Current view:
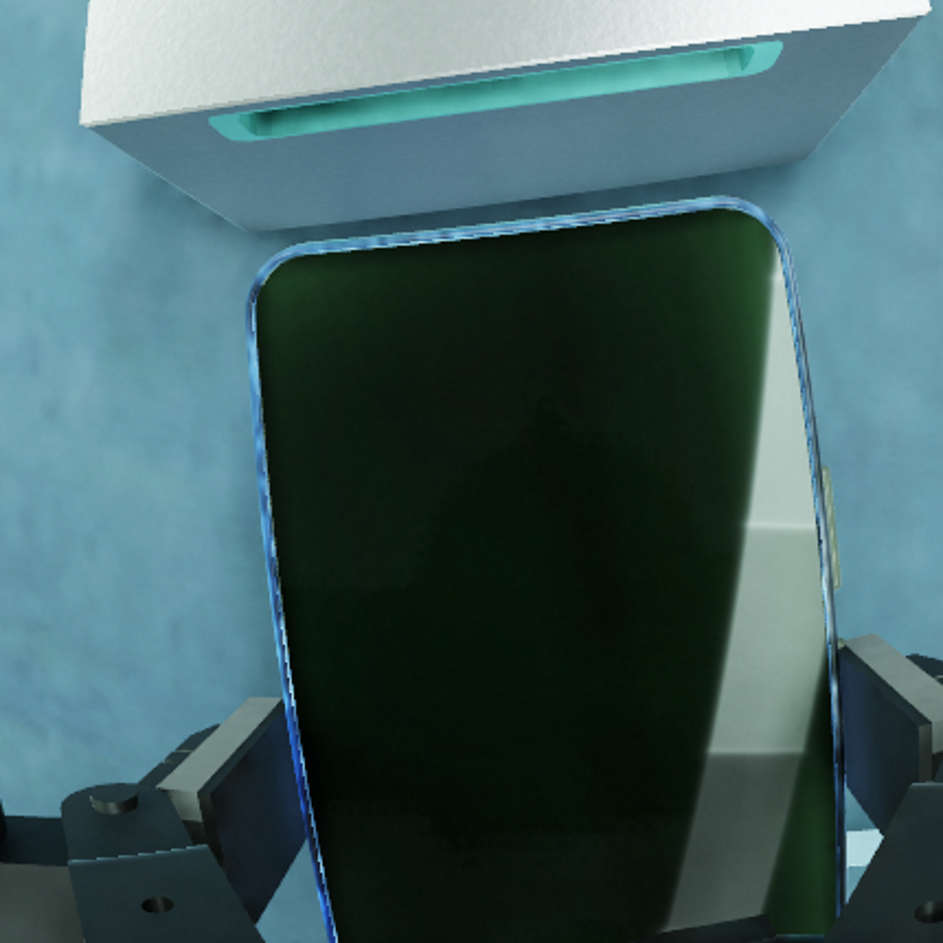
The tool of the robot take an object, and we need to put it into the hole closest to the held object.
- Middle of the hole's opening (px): (494, 94)
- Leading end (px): (507, 224)
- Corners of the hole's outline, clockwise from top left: (232, 115), (757, 45), (743, 74), (257, 138)
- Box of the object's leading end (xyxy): [268, 187, 746, 253]
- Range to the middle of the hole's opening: 13.0 cm
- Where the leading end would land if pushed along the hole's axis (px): (491, 89)
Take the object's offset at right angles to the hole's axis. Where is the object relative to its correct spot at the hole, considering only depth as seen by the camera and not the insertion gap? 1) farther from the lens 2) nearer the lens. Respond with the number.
2
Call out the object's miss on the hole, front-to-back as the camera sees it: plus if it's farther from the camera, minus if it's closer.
-2.0 mm
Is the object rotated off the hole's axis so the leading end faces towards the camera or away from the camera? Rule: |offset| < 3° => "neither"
neither
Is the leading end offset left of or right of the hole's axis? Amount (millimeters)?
Left, 0.4 mm
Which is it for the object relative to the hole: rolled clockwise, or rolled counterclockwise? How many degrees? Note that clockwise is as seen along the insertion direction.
Clockwise, 1°
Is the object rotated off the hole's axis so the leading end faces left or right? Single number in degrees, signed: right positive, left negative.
0
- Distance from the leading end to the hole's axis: 2.1 mm
